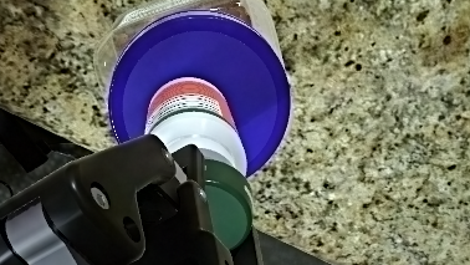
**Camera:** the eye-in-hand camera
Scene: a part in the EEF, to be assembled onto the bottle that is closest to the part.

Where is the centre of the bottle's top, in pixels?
(196, 188)
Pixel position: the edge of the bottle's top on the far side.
(201, 226)
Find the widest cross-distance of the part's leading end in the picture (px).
93
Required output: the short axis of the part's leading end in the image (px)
75
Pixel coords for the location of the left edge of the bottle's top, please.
(152, 194)
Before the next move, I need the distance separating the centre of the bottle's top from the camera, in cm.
21.7 cm
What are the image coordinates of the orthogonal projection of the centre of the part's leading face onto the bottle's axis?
(197, 199)
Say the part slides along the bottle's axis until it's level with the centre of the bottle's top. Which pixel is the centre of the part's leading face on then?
(205, 187)
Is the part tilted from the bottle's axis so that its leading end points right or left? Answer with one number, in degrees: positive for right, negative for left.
10
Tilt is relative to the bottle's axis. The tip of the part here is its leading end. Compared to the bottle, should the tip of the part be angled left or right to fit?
Left.
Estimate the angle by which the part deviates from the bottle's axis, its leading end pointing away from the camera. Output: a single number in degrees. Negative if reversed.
-8
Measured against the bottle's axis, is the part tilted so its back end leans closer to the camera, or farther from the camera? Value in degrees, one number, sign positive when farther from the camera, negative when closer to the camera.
8
